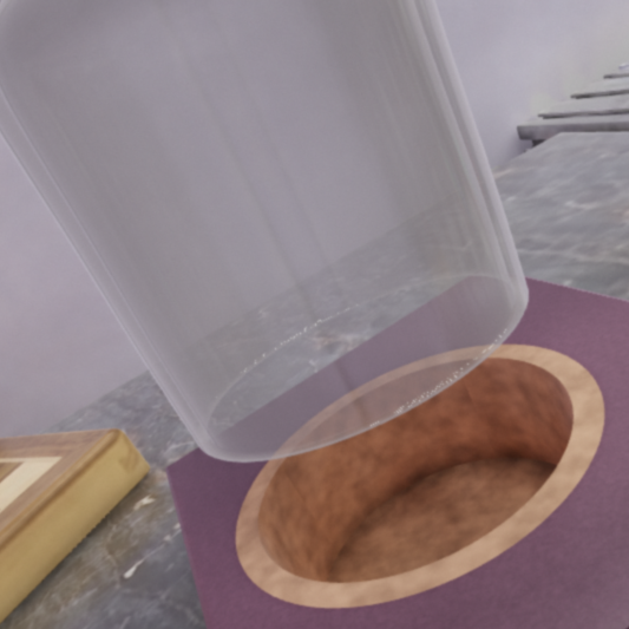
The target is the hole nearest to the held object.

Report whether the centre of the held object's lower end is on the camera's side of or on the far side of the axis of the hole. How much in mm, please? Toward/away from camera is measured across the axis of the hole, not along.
1 mm to the far side
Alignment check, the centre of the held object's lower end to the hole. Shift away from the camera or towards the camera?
Towards
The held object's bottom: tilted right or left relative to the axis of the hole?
Left
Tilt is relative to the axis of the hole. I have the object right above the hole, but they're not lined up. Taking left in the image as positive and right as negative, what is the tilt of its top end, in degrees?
-2°
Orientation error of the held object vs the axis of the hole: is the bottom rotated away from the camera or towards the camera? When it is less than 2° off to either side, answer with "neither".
Towards
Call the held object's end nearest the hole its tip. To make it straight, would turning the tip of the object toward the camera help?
No
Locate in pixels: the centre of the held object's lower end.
(354, 356)
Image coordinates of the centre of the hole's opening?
(403, 454)
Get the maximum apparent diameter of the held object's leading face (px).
364
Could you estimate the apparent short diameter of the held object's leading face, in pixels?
121
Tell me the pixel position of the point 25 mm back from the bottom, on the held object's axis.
(296, 234)
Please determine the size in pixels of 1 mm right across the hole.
4.8
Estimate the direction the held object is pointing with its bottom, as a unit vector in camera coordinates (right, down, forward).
[0.41, 0.80, 0.43]
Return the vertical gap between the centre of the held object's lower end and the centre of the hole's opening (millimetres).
24
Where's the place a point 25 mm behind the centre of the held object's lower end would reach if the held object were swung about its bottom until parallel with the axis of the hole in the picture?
(292, 238)
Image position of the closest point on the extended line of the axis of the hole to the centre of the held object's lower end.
(353, 358)
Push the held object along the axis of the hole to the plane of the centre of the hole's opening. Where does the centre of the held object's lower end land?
(404, 452)
